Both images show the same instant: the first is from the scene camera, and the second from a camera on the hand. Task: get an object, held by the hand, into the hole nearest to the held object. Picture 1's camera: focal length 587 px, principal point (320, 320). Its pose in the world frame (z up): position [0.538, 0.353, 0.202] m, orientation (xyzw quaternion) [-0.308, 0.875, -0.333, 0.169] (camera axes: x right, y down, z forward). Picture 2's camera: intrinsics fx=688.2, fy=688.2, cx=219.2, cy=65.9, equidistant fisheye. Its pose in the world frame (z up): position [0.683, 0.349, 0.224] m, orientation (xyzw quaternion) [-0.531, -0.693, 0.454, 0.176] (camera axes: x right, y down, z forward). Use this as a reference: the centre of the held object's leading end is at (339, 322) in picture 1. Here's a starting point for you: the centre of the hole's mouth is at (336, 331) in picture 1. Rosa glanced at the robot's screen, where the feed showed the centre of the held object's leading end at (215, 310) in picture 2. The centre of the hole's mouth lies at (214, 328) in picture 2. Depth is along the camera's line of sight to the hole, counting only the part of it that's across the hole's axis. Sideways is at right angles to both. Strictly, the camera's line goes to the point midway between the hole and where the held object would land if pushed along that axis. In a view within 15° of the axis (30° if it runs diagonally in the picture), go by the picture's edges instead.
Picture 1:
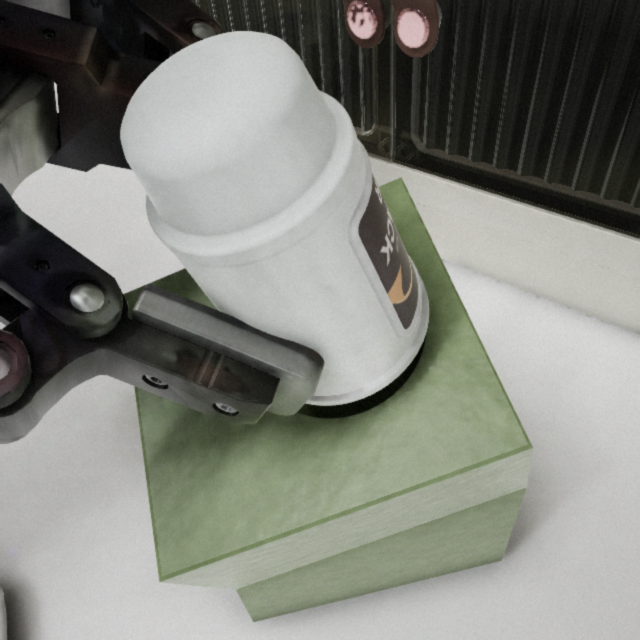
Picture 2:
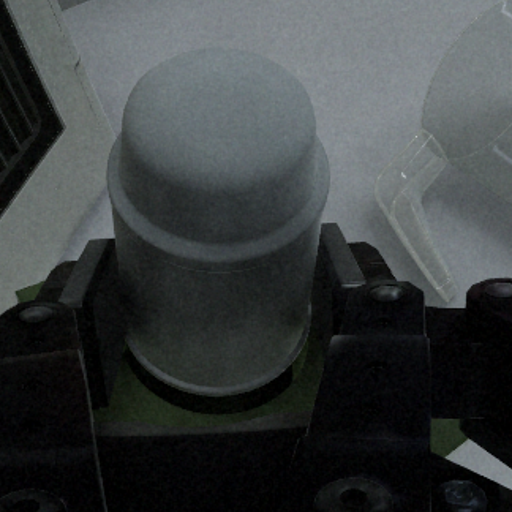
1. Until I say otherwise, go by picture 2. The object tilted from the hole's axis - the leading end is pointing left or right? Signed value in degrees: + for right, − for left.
+3
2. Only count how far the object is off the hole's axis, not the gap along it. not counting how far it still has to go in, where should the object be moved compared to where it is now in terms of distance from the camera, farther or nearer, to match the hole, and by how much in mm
nearer, 2.1 mm
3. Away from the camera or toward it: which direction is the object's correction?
Toward the camera.
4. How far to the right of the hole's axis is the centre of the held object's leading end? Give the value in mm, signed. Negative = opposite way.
-0.6
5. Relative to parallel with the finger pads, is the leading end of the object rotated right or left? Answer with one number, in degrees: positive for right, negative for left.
-4
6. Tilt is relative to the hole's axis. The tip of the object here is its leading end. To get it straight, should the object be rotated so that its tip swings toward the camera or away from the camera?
Toward the camera
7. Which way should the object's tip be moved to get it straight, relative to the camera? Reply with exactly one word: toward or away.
toward
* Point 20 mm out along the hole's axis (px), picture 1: (313, 293)
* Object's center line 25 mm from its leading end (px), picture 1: (301, 262)
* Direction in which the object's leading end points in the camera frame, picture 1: [0.34, 0.50, 0.80]
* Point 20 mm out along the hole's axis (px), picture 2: (222, 282)
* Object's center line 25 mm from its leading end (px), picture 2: (217, 255)
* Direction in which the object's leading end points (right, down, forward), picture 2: [-0.03, 0.73, 0.69]
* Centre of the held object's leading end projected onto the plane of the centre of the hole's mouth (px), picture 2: (213, 321)
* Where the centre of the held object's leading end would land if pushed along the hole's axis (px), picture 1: (344, 331)
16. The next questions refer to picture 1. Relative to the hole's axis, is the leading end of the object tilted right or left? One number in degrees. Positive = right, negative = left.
+2
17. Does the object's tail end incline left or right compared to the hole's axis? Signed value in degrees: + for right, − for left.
-2
